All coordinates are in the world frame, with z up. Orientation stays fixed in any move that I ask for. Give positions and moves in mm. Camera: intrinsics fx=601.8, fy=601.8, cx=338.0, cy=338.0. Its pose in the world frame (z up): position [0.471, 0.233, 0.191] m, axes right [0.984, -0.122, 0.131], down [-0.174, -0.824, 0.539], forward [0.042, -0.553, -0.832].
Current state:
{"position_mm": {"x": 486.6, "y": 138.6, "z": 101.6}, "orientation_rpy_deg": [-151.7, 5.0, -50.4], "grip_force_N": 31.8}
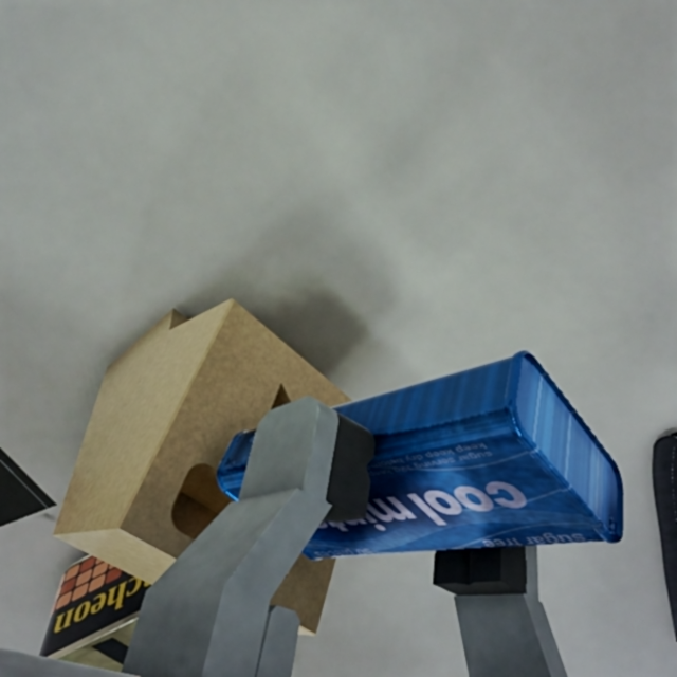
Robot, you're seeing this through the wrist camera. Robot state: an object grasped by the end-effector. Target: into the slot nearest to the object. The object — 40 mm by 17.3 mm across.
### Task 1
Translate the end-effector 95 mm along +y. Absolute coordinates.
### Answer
{"x": 486.6, "y": 233.6, "z": 101.6}
